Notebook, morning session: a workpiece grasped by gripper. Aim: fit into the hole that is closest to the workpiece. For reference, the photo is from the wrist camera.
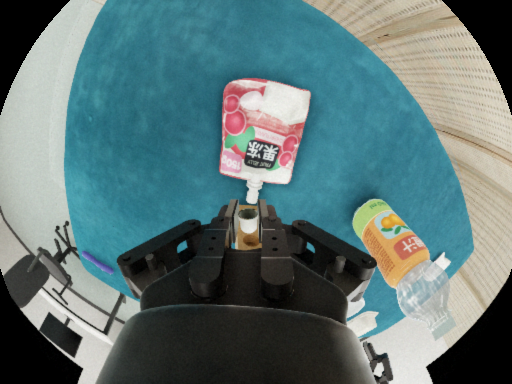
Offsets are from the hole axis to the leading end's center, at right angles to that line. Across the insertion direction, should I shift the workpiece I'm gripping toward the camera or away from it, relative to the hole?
I should shift it away from the camera.

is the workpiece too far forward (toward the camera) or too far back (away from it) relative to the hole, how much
too far forward, 5 mm

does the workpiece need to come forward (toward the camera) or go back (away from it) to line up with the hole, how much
back, 5 mm

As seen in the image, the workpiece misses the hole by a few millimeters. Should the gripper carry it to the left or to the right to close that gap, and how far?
To the right, 4 mm

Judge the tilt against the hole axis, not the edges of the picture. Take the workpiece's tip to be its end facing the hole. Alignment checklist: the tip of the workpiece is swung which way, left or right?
right
